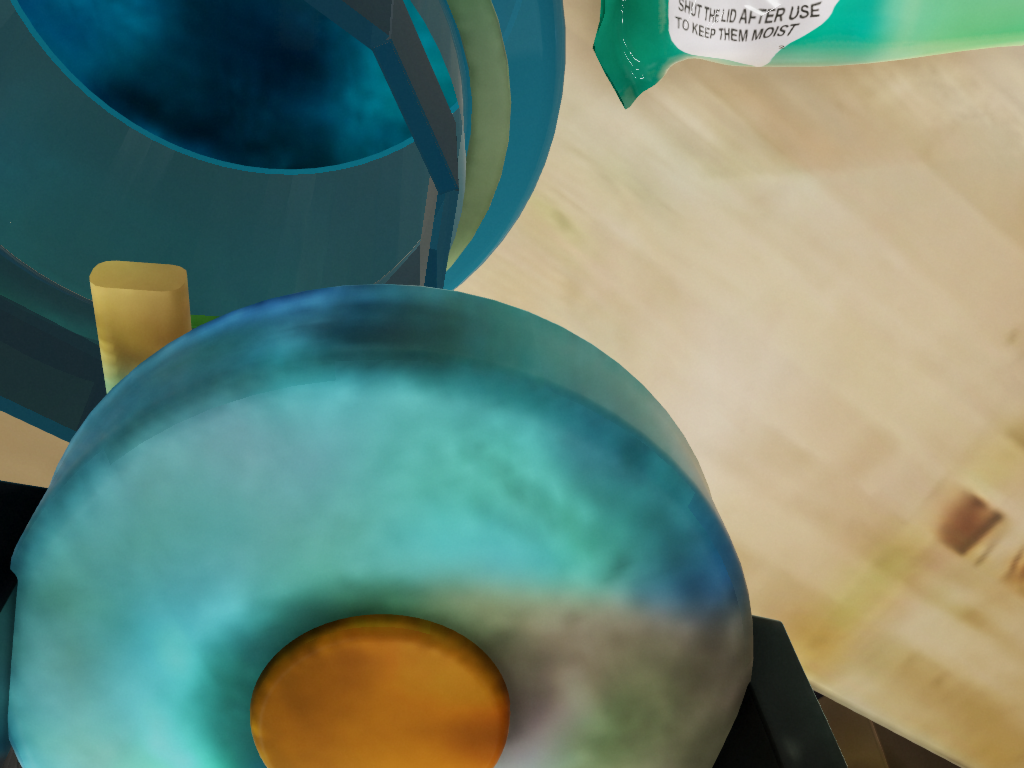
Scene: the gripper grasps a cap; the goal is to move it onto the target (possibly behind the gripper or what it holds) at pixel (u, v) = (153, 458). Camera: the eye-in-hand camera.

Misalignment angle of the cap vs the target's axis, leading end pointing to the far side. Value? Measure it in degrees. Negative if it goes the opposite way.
+12.9
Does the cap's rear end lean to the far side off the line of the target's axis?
no
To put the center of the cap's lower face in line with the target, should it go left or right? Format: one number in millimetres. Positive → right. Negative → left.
-26.4
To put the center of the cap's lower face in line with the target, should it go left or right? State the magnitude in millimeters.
left, 26.4 mm
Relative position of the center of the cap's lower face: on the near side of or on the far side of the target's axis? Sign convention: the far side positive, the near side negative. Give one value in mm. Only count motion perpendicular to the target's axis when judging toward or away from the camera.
+0.4
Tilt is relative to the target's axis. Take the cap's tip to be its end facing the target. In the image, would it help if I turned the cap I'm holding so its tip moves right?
No
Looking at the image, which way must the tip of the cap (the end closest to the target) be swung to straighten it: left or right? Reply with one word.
left
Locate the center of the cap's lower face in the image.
(388, 590)
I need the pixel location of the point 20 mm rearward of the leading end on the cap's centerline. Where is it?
(384, 731)
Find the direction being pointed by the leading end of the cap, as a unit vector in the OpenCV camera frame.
[-0.09, -0.44, 0.89]
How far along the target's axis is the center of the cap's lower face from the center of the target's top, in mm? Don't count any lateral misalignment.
14.4 mm
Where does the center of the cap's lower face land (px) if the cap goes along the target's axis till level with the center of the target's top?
(391, 492)
